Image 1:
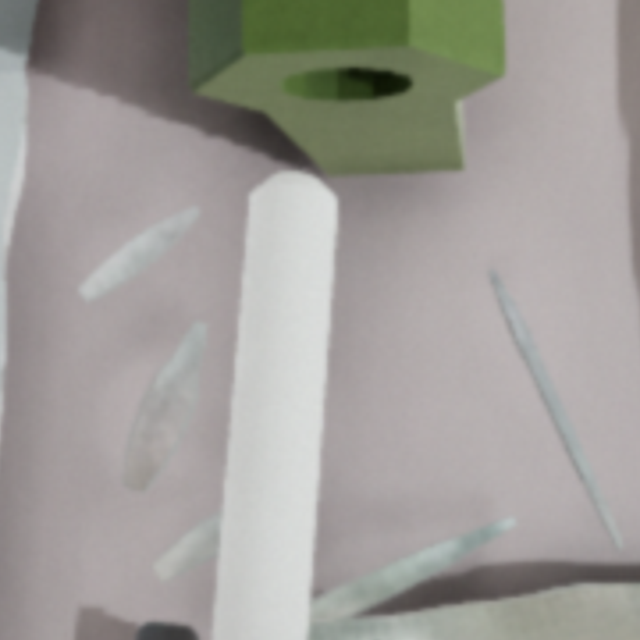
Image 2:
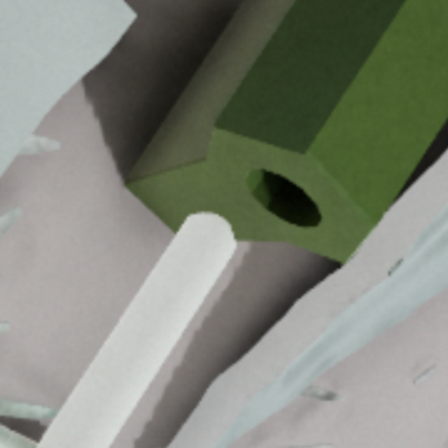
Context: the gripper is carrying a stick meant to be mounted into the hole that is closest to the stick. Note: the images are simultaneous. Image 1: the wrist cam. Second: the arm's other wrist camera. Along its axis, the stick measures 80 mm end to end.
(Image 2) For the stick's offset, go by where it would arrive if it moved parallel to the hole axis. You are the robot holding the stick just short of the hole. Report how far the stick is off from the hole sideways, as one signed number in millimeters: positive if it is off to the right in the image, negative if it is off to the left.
-4.9 mm

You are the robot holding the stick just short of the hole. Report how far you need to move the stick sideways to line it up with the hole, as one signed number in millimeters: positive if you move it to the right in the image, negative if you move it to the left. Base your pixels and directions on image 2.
+4.9 mm

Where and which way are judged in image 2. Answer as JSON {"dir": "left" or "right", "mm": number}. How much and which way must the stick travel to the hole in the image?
{"dir": "right", "mm": 4.9}

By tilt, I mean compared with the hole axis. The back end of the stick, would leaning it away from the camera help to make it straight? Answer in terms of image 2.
Yes

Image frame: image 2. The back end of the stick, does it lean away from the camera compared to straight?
No
